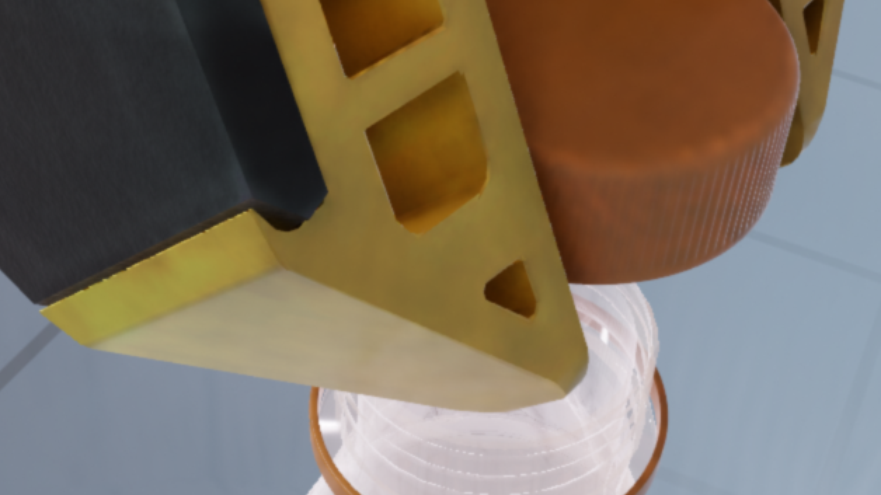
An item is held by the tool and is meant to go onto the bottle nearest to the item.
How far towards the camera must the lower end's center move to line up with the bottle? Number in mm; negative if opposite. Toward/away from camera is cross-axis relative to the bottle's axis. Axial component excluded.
2.2

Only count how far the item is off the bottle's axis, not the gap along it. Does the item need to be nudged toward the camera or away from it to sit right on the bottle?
Toward it

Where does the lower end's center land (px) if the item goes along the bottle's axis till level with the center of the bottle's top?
(548, 313)

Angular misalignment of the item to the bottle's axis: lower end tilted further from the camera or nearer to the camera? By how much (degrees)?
1 degree further

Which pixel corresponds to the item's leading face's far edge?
(582, 20)

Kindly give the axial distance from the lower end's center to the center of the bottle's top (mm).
24.6

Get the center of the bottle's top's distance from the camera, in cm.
15.1 cm

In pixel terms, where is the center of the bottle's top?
(500, 322)

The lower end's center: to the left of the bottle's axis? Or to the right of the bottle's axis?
right

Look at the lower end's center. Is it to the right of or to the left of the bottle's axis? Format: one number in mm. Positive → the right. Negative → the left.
5.1

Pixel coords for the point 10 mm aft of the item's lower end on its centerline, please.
(585, 54)

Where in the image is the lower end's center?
(571, 137)

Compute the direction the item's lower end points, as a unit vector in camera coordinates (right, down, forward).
[-0.17, 0.73, 0.66]

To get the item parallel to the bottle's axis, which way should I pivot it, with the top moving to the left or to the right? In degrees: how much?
1 degree left

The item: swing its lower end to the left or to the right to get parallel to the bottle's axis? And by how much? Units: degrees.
1 degree right
